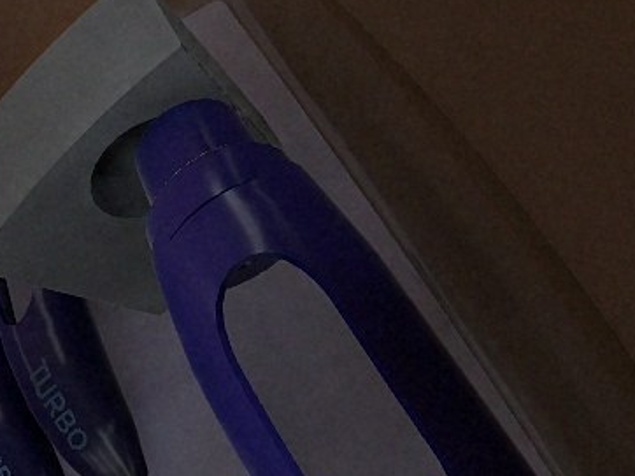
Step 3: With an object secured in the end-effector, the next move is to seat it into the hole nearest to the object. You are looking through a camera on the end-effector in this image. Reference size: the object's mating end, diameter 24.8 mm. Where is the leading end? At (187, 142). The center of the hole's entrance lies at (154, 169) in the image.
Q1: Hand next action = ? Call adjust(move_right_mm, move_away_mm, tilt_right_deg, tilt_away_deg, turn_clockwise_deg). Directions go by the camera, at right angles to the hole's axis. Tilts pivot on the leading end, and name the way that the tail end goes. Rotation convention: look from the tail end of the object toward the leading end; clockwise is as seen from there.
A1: adjust(-9.0, 5.8, 0, 1, 0)
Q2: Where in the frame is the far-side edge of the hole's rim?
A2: (174, 204)
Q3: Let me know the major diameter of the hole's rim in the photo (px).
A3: 138
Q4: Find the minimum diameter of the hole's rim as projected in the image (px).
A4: 88
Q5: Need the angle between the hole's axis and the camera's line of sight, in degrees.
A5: 48
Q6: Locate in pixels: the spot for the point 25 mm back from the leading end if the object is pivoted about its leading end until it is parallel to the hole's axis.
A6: (233, 225)
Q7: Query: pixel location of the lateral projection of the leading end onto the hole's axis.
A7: (158, 177)
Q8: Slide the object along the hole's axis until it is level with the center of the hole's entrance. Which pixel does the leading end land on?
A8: (183, 134)
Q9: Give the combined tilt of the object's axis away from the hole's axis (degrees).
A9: 1
